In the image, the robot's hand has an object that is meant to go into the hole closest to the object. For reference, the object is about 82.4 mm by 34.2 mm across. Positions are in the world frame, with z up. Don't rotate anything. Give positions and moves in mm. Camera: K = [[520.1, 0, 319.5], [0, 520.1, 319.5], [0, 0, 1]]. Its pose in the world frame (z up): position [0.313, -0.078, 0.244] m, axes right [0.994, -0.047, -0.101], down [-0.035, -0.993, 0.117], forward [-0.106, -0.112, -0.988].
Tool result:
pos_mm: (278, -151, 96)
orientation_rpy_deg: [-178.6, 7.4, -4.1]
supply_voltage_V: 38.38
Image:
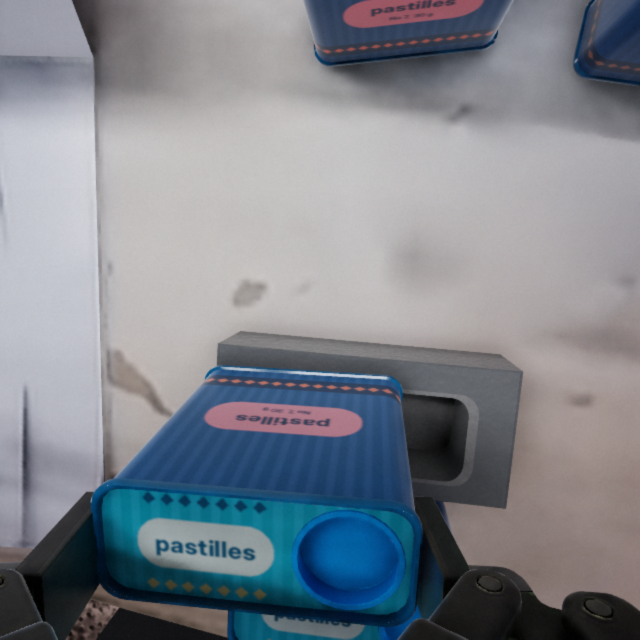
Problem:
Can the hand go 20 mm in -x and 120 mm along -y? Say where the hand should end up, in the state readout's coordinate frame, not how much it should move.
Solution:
(258, -271, 96)

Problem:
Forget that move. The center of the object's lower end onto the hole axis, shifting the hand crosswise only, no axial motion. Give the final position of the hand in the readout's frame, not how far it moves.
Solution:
(304, -163, 96)
